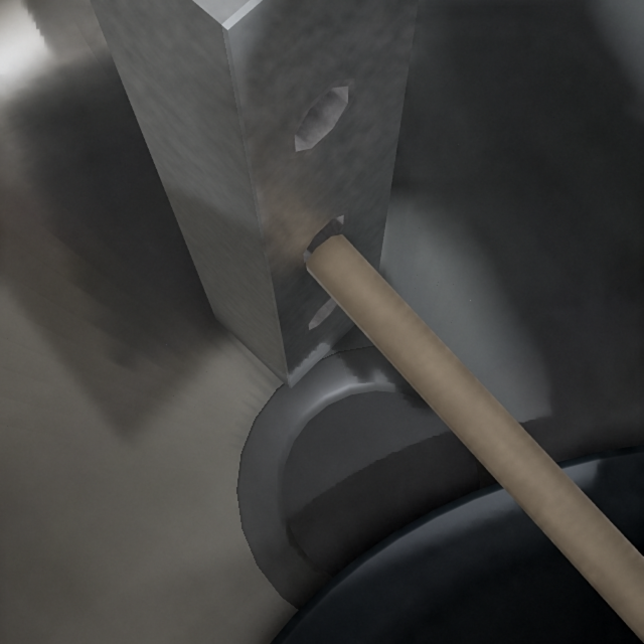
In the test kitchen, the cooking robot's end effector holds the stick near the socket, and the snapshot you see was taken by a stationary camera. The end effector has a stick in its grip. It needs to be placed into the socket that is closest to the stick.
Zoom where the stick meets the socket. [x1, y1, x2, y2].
[290, 180, 460, 350]
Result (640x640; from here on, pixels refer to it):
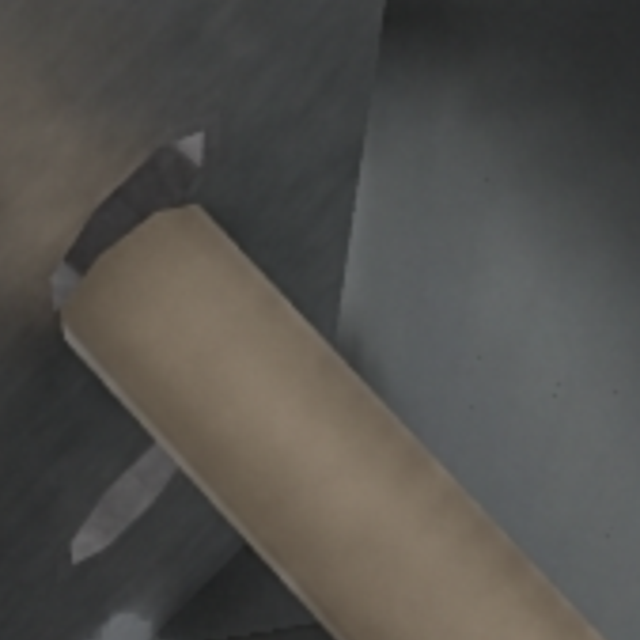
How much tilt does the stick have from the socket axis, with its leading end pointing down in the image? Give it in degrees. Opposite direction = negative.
-5
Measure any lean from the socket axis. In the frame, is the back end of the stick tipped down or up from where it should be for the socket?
down
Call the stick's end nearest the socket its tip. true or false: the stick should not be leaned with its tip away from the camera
true
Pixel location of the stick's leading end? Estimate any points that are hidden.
[130, 271]
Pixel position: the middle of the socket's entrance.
[127, 222]
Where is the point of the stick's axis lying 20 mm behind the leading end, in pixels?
[358, 519]
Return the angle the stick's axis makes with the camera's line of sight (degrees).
70 degrees
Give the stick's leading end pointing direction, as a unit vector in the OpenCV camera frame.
[-0.64, -0.72, 0.28]
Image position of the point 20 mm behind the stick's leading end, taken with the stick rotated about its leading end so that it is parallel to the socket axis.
[386, 498]
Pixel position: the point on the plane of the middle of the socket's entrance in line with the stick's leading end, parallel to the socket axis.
[108, 251]
